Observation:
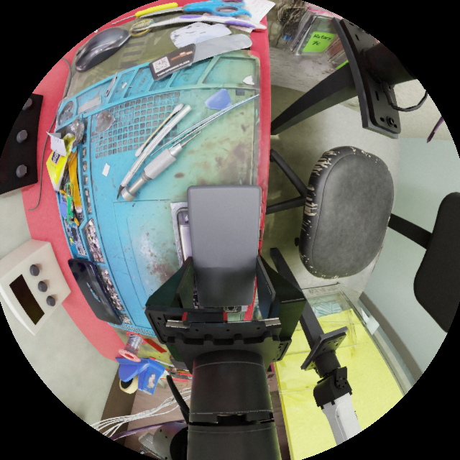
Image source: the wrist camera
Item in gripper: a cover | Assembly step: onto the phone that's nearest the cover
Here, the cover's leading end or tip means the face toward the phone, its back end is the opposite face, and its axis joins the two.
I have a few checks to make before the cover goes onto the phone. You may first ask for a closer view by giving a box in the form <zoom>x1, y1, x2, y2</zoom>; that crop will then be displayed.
<zoom>140, 150, 310, 320</zoom>
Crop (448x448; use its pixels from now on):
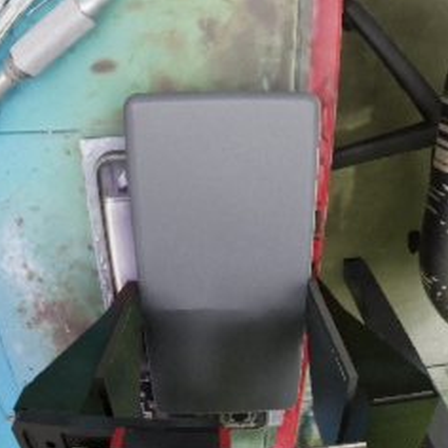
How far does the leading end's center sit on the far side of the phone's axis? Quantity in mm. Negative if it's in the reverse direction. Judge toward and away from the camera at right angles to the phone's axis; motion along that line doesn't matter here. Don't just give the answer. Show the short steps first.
Leading end at [224, 282], phone at [189, 294]
Gap along the axis ≈ 5.8 mm
Pushed straight on, it lands at [224, 275]
Its miss has a component of 22.0 px closer to the camera
Scale that way ≈ 1.96 px/mm
Offset = 22.0 / 1.96 = 11.2 mm
Answer: -11.2
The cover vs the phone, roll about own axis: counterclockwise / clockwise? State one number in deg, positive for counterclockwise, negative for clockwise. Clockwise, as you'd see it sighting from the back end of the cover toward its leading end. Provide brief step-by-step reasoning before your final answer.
Across its leading end, its midline runs from [137, 283] to [310, 279]
Matched to the phone, that would run from [138, 284] to [310, 278]
So it's rolled about 1° clockwise
Answer: -1
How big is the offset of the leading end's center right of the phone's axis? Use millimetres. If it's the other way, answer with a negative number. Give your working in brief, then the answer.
Leading end at [224, 282], phone at [189, 294]
Gap along the axis ≈ 5.8 mm
Pushed straight on, it lands at [224, 275]
Its miss has a component of 33.1 px right
Scale that way ≈ 2.31 px/mm
Offset = 33.1 / 2.31 = 14.3 mm
Answer: 14.3
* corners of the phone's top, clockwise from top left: [102, 200], [266, 195], [263, 369], [131, 370]
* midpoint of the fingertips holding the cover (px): [224, 304]
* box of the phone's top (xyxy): [102, 195, 266, 370]
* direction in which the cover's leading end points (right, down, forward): [-0.05, -0.35, 0.94]
